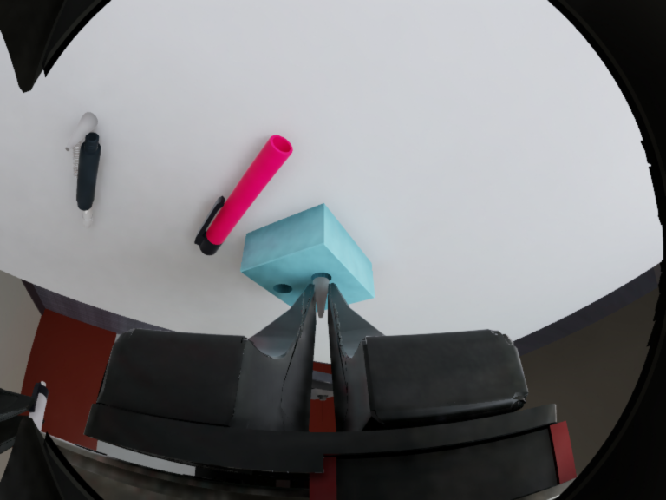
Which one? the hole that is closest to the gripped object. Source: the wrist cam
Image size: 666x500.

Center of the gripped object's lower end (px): x=321, y=281
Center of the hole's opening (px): x=321, y=277
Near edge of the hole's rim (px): x=321, y=272
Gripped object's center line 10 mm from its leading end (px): x=321, y=299
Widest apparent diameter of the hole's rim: 20 px
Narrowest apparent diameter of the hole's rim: 10 px
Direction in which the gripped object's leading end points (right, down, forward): [-0.02, -0.79, 0.62]
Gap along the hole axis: 1.9 mm
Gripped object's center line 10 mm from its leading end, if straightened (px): x=321, y=300
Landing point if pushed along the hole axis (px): x=321, y=277
